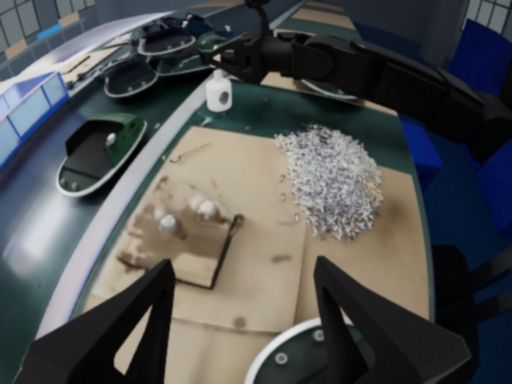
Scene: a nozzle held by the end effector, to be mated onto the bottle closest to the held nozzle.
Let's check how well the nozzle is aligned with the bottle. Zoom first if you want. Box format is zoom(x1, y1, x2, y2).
zoom(170, 10, 270, 110)
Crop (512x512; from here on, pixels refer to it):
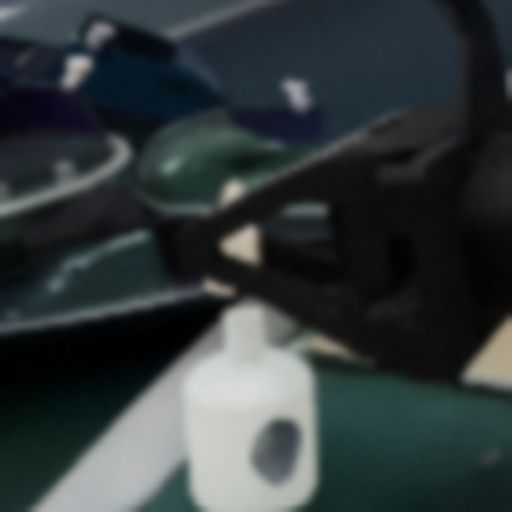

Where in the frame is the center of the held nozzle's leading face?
(232, 284)

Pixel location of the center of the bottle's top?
(243, 313)

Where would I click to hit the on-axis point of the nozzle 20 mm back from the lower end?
(230, 229)

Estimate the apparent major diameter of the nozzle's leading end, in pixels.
52

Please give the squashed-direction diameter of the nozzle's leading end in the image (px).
19

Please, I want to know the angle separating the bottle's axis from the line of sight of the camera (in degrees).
68

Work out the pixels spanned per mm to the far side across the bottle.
1.1

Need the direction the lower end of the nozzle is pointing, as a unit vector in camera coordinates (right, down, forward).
[-0.06, 0.59, 0.80]

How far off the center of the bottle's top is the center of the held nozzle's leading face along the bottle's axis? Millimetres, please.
11.7 mm

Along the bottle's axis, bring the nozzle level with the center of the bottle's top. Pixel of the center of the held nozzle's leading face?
(234, 315)

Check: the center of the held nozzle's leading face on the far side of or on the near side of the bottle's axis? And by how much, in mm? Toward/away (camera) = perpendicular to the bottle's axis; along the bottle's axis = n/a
Can't tell exactly from this view: probably between 9.0 mm to the near side and 11.0 mm to the far side. I'd look again from closer, or from another side.
